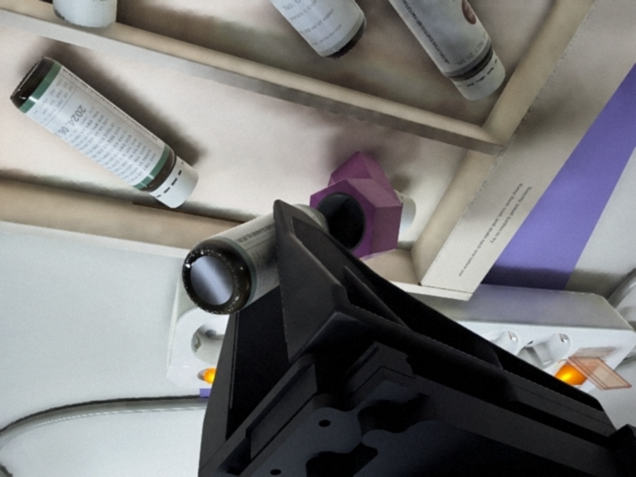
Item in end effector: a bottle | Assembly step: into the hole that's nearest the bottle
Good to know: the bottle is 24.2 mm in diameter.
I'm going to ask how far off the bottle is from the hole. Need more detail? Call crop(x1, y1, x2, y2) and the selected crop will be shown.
crop(90, 150, 400, 460)
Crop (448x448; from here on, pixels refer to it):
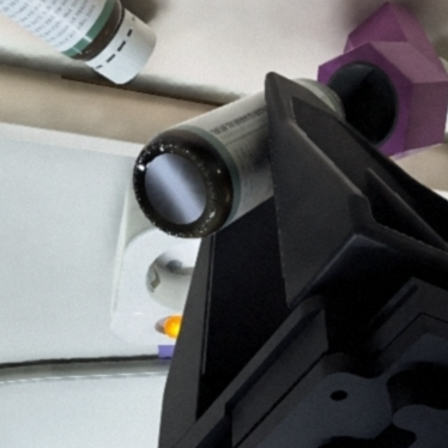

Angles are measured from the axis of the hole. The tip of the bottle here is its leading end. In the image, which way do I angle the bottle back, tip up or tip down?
Tip down

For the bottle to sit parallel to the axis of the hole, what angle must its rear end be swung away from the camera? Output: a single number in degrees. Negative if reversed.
9.6

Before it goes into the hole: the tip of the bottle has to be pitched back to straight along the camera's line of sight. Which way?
Toward the lens

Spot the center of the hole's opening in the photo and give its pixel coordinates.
(359,106)

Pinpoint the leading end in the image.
(319,113)

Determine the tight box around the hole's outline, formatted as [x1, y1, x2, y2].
[325, 65, 395, 148]

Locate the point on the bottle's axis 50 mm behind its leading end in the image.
(225,162)

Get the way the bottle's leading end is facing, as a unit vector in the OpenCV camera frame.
[0.42, -0.24, 0.88]

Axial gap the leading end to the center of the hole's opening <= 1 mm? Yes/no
No

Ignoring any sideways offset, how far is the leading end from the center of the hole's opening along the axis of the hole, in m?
0.020 m

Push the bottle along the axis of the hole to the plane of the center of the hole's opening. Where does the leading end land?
(358,109)

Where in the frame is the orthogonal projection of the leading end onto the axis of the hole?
(320,110)
